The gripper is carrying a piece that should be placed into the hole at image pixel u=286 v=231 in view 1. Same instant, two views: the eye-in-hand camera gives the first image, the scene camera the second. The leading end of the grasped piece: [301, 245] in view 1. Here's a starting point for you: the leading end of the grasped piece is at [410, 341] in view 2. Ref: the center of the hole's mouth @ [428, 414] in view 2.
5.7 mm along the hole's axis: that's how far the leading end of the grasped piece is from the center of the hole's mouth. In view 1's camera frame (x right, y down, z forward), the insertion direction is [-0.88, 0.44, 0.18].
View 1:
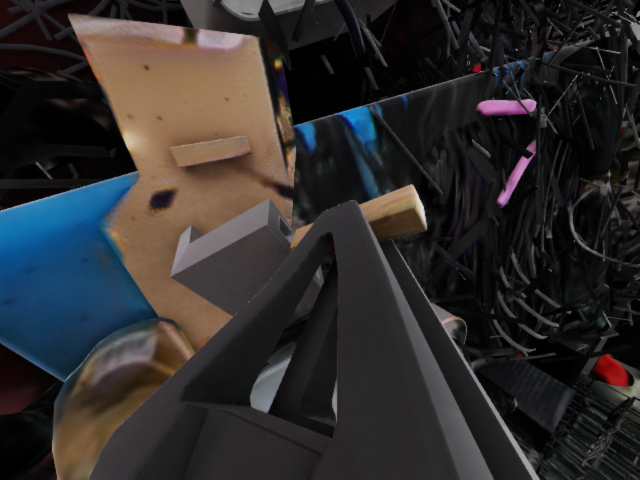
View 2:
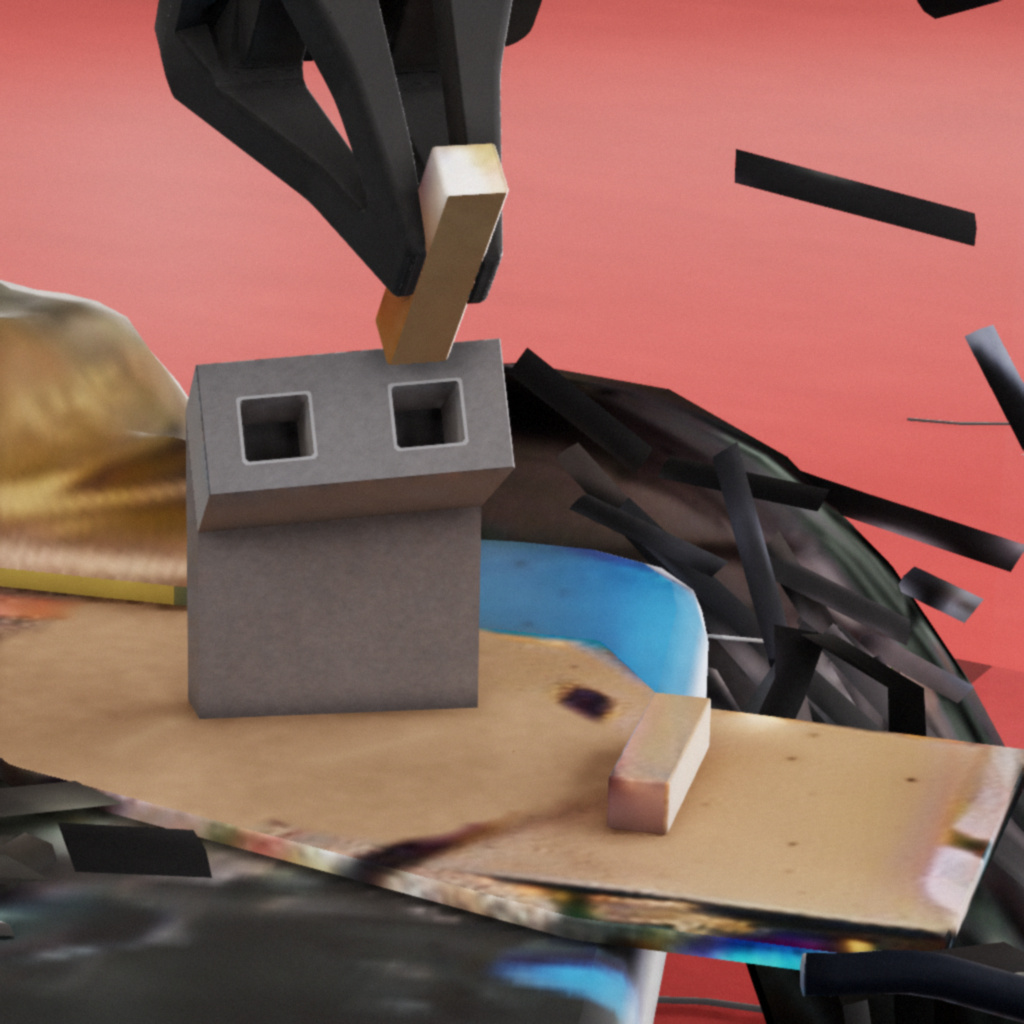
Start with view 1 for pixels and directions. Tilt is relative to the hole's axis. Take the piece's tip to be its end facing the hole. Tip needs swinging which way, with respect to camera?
Toward the camera.

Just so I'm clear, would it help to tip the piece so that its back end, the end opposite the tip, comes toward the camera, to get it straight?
No

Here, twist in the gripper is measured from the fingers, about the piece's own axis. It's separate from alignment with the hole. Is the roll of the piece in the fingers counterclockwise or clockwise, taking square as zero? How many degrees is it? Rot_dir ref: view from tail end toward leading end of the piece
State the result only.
clockwise, 2°

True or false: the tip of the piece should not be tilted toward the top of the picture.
True

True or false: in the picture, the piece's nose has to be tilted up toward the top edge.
False

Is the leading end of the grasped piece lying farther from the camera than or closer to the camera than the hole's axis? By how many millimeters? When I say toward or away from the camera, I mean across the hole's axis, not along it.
closer, 8.9 mm

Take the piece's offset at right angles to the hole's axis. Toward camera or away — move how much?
8.9 mm away from the camera.

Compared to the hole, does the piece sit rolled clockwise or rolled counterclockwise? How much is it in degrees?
counterclockwise, 3°

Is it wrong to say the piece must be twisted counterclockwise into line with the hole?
Yes
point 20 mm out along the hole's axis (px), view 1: [323, 211]
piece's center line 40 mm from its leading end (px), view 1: [392, 215]
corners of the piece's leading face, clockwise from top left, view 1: [295, 229], [311, 243], [306, 261], [289, 247]
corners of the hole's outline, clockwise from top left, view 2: [391, 386], [458, 380], [465, 441], [397, 448]
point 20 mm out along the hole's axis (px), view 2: [440, 395]
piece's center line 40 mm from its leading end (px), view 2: [460, 199]
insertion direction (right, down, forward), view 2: [-0.13, 0.13, 0.98]
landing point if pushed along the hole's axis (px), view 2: [407, 347]
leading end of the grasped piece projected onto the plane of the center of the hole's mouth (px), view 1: [289, 251]

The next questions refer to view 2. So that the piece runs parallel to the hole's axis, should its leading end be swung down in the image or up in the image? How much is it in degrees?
up, 25°

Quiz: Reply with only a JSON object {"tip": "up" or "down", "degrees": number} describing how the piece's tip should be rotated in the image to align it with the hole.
{"tip": "up", "degrees": 25}

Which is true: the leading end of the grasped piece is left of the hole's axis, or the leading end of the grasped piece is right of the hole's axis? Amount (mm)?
left, 3.7 mm

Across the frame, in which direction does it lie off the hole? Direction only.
left
